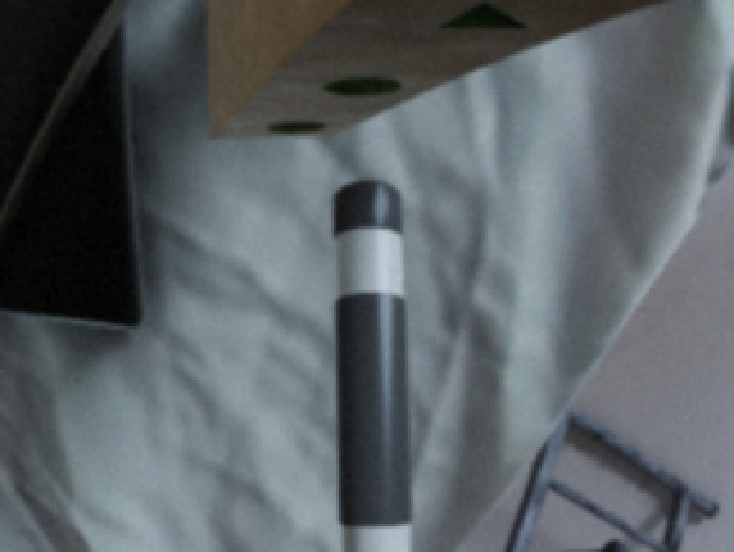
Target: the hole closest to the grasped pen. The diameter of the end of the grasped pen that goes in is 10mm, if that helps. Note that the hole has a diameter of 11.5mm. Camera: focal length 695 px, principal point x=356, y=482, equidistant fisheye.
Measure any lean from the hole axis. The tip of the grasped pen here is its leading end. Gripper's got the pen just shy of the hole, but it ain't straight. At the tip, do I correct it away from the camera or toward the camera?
Toward

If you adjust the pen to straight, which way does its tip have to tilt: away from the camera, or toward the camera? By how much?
Toward the camera, 19 degrees
